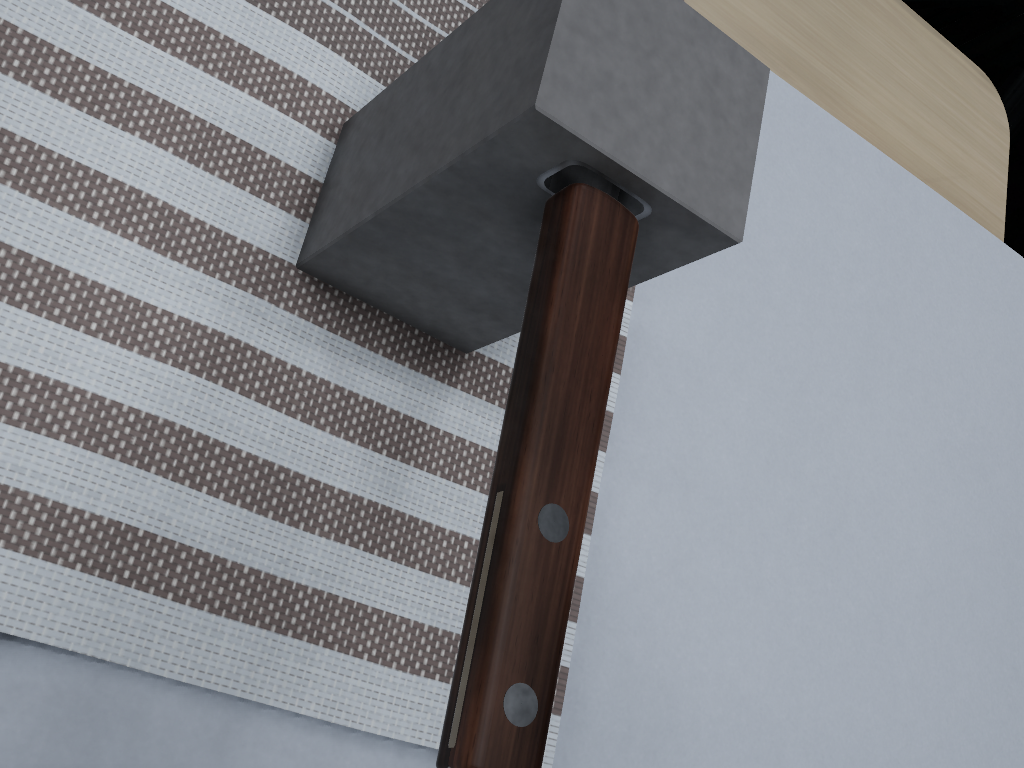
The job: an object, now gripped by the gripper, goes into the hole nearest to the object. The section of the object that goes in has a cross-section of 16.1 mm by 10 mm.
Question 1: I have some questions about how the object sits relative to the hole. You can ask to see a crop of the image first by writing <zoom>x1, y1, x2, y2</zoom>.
<zoom>360, 0, 830, 470</zoom>
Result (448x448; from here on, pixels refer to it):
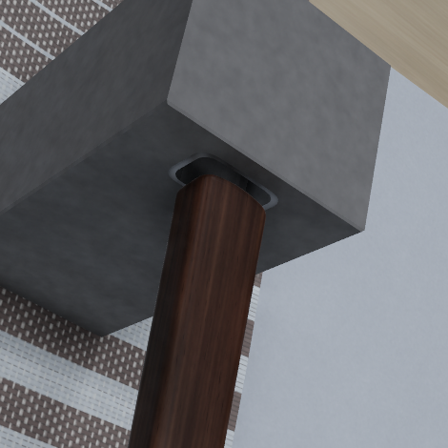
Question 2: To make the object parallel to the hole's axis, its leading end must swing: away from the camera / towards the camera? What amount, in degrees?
Towards, 4 degrees
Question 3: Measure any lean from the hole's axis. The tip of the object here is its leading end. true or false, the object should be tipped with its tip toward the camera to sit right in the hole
true
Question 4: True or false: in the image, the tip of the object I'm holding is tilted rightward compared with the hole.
False
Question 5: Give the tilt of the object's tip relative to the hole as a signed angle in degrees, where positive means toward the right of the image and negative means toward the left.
-2°
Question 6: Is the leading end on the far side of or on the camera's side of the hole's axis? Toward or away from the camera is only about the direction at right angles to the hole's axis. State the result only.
Camera's side
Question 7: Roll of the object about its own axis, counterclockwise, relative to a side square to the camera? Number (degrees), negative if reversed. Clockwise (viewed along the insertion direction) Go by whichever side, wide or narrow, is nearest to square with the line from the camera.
-34
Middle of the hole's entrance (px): (223, 186)
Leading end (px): (223, 194)
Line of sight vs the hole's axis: 57 degrees
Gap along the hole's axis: 3.3 mm
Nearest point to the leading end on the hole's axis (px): (220, 201)
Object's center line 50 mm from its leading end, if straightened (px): (167, 445)
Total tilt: 4 degrees
